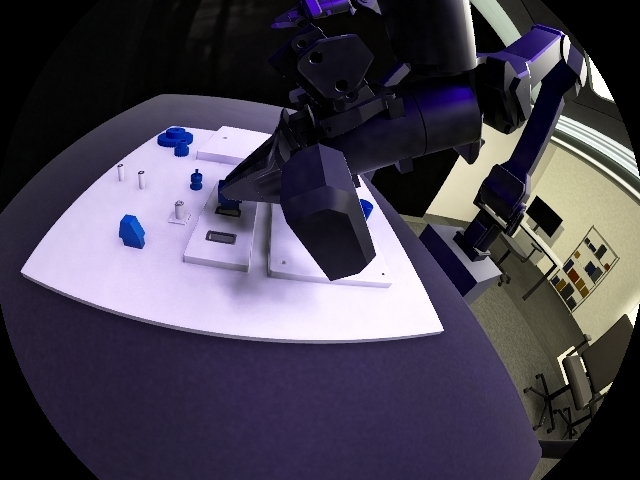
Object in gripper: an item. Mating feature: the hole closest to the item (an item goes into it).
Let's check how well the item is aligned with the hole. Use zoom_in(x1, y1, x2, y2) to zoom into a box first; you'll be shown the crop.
zoom_in(180, 160, 280, 260)
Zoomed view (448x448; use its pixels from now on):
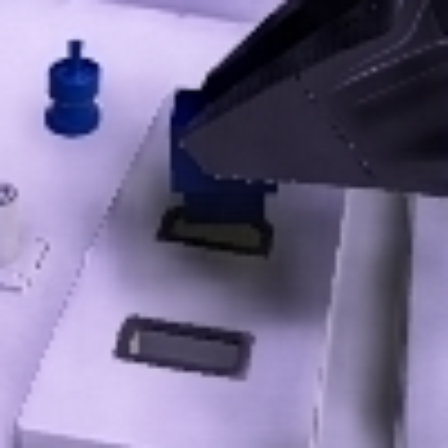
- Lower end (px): [226, 211]
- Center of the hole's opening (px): [217, 227]
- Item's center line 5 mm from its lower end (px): [226, 193]
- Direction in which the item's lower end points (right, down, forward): [-0.28, 0.63, 0.73]
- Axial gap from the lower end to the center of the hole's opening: 3 mm
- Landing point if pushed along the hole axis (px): [224, 221]
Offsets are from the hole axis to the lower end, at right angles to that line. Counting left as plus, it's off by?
-2 mm
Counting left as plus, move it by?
2 mm
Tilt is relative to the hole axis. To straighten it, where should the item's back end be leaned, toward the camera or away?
It should be leaned away from the camera.
